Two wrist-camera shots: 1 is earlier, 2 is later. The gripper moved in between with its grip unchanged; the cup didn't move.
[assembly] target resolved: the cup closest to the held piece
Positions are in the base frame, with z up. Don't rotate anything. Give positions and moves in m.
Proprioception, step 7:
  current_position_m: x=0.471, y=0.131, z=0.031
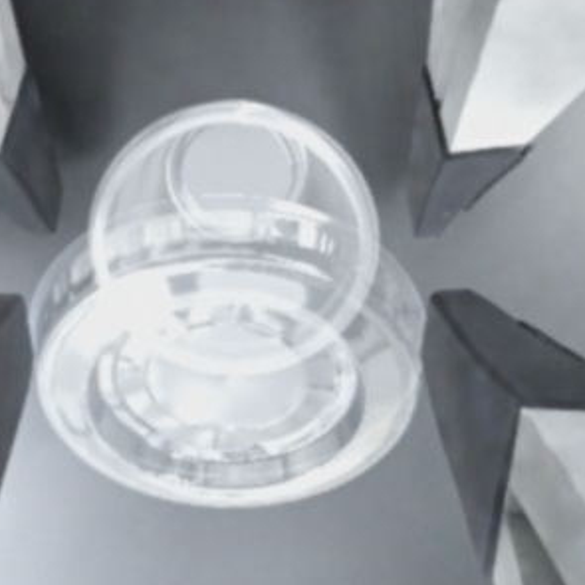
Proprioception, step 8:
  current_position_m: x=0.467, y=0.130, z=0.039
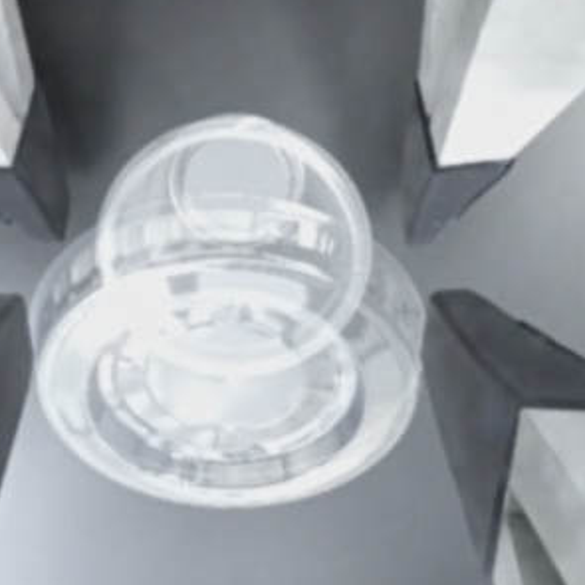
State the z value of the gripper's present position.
0.039
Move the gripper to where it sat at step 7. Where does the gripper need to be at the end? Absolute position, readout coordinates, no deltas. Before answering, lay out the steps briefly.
Now at x=0.467, y=0.130, z=0.039
Move by x=0.004, y=0.001, z=-0.008
x: 0.467 + 0.004 = 0.471
y: 0.130 + 0.001 = 0.131
z: 0.039 - 0.008 = 0.031
=> x=0.471, y=0.131, z=0.031
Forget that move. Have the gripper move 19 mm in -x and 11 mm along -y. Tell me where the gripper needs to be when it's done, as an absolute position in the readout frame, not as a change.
x=0.448, y=0.119, z=0.039
